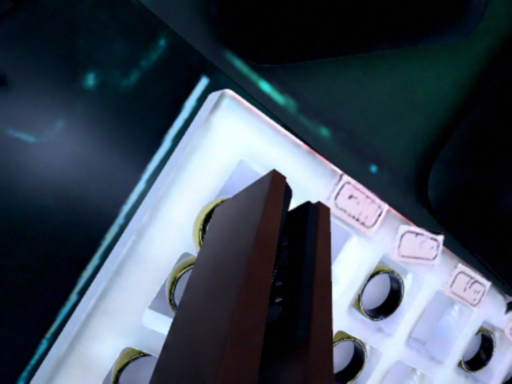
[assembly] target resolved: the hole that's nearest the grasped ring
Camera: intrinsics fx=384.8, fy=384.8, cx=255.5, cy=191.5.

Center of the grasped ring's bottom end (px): [226, 231]
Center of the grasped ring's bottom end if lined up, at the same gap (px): [256, 214]
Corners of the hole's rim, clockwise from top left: [241, 156], [303, 196], [263, 263], [197, 227]

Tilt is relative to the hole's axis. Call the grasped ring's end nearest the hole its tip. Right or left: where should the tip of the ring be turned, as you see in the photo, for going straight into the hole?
right
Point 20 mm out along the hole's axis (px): [275, 227]
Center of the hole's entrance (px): [252, 211]

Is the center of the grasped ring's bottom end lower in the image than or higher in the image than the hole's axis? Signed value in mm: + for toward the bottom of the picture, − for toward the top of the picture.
+4.9

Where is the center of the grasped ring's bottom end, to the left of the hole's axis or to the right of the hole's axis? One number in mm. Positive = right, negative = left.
-10.3

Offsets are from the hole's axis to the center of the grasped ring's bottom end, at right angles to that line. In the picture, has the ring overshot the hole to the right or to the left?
It has overshot to the left.
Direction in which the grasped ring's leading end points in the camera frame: [-0.46, -0.06, 0.89]
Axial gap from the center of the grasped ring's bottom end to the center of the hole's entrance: 3.9 mm
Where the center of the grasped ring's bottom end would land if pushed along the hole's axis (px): [223, 228]

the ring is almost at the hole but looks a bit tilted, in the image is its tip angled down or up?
its tip is angled down.
